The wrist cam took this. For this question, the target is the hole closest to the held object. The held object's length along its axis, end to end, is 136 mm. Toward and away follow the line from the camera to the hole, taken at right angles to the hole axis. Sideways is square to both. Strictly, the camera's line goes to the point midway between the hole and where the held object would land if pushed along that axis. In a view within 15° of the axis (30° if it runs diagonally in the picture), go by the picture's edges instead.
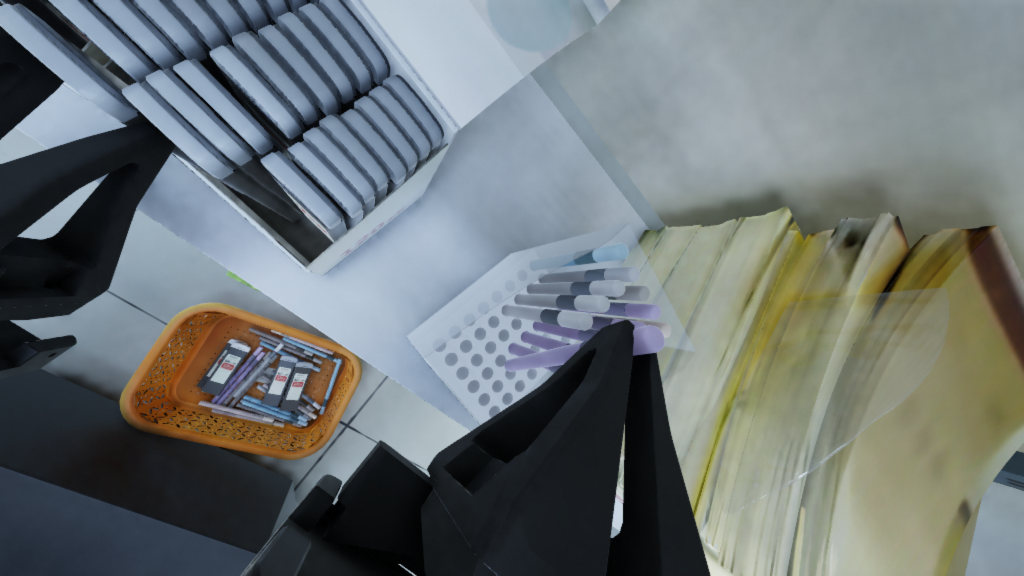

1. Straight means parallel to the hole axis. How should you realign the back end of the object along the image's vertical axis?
Tilt it down
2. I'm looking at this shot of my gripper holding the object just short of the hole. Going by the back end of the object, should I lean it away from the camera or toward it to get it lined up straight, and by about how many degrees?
Away from the camera, 12°
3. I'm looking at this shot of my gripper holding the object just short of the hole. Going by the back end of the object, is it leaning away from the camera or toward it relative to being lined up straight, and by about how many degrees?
Toward the camera, 12°
